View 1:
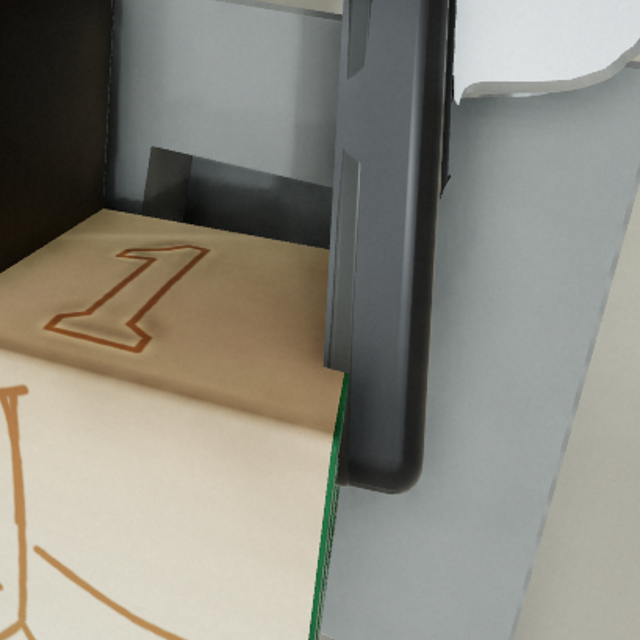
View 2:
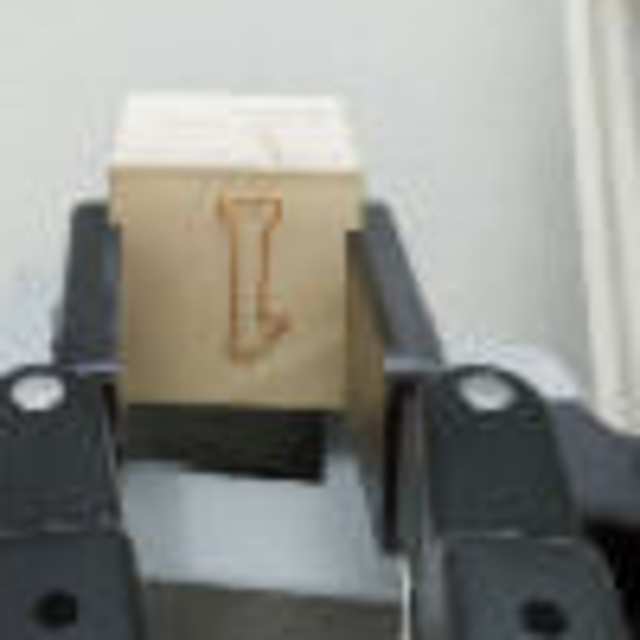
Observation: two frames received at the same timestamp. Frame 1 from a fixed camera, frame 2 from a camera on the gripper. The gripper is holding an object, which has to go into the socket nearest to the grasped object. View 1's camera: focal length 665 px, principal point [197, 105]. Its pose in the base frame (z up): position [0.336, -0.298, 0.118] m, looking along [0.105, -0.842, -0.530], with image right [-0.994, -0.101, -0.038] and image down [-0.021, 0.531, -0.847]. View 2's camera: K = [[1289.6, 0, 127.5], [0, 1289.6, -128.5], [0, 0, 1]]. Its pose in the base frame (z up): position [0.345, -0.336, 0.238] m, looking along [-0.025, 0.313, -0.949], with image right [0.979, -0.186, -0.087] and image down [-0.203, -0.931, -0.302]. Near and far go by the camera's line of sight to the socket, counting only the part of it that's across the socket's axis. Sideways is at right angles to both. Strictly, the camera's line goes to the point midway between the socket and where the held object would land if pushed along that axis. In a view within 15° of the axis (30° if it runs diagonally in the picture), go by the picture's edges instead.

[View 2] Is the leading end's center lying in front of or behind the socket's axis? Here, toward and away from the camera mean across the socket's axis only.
behind
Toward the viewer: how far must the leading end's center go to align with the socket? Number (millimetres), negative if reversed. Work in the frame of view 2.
4.5
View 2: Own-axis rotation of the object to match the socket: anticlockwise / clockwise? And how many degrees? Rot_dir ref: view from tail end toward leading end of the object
4° clockwise
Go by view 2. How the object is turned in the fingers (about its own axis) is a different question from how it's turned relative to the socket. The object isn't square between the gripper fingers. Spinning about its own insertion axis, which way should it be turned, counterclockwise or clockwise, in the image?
counterclockwise
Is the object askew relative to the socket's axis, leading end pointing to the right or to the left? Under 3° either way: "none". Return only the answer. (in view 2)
none
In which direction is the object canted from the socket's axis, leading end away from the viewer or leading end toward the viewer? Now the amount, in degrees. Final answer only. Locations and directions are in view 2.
1° toward
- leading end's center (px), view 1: [208, 362]
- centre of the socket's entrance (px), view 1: [259, 309]
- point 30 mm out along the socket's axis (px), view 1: [166, 487]
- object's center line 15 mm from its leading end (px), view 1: [158, 449]
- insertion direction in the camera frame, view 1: [0.30, -0.11, 0.95]
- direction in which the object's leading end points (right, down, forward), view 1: [0.30, -0.13, 0.95]
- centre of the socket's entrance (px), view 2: [202, 403]
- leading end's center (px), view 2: [233, 348]
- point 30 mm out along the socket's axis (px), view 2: [202, 178]
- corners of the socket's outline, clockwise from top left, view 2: [104, 338], [325, 352], [324, 485], [59, 463]
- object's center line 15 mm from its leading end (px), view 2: [233, 237]
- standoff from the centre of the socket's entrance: 5.3 mm
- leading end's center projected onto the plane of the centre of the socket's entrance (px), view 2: [233, 386]
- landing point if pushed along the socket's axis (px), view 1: [221, 340]
